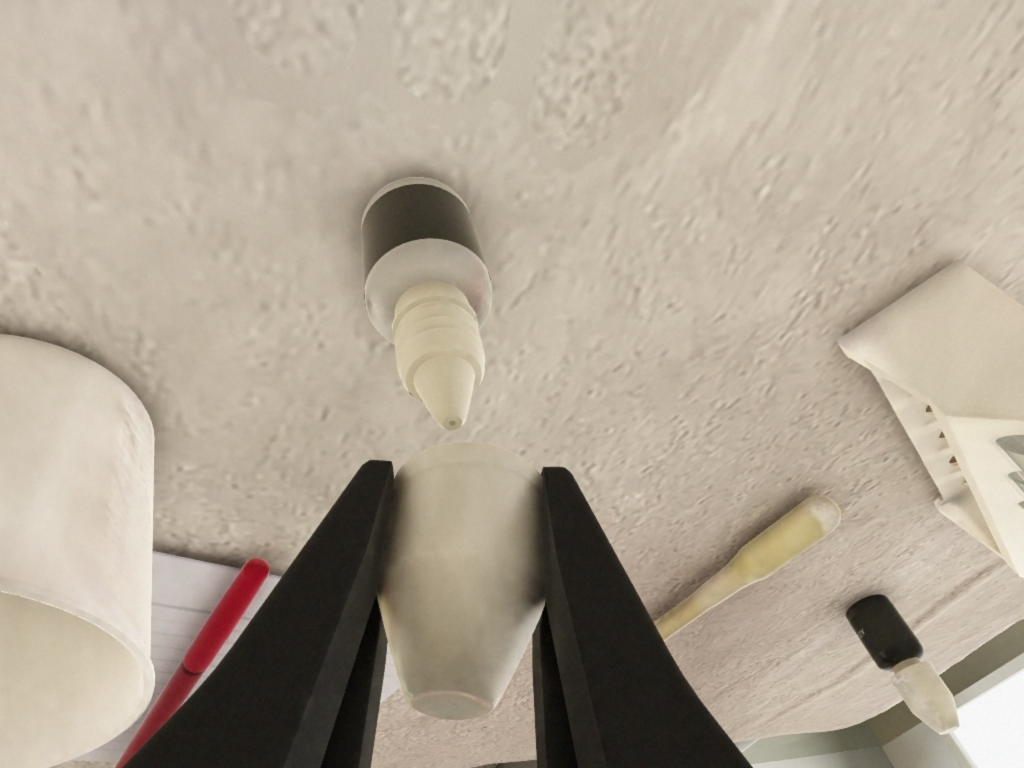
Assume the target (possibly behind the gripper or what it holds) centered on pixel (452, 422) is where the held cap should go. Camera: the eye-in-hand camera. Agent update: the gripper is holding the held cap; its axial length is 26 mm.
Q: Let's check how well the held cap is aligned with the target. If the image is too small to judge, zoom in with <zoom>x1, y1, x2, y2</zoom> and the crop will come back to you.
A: <zoom>250, 200, 720, 670</zoom>
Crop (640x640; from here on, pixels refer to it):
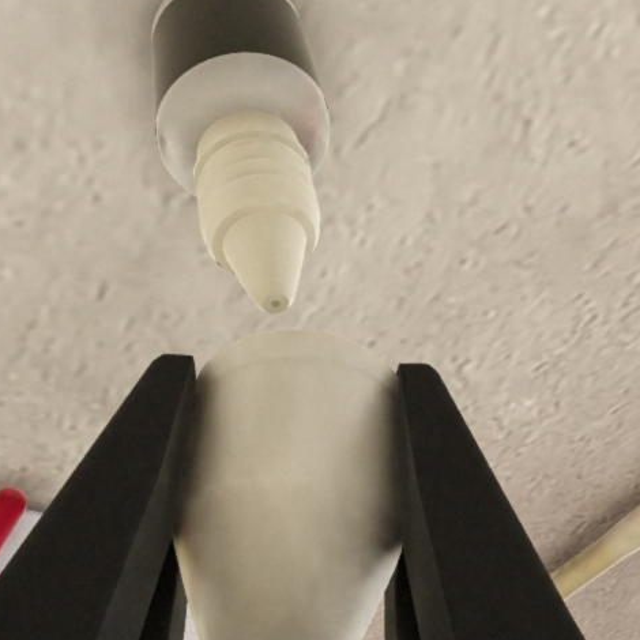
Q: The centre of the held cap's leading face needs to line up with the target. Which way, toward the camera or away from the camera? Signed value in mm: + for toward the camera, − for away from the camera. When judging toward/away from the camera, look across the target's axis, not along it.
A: +0.2
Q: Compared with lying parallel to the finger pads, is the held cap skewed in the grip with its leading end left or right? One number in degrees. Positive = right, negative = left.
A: +2
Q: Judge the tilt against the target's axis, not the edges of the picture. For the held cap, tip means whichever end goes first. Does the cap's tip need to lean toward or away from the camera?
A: It needs to lean toward the camera.
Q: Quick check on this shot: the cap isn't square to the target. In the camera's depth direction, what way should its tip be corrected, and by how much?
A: Toward the camera, 2°
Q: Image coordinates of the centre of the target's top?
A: (276, 303)
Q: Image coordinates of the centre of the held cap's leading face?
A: (300, 398)
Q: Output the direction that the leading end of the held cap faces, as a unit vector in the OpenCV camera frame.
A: [0.03, -0.67, 0.74]
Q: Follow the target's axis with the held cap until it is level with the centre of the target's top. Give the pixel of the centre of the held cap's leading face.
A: (279, 304)
